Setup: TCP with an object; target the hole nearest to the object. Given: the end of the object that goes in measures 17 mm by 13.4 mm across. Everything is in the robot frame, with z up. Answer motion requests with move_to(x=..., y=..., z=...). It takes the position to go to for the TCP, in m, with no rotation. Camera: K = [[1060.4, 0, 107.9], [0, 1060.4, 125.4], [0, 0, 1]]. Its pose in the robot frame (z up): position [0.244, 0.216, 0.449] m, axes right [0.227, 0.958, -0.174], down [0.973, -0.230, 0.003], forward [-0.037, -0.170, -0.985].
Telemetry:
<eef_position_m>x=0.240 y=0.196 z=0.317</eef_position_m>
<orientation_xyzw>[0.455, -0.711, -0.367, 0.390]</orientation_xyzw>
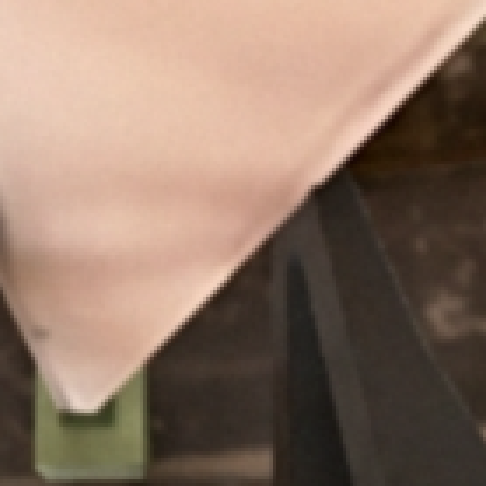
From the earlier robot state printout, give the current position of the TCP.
x=0.240 y=0.196 z=0.317
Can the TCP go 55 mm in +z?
move_to(x=0.240, y=0.196, z=0.372)
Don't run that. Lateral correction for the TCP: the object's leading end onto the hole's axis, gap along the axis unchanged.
move_to(x=0.240, y=0.197, z=0.317)
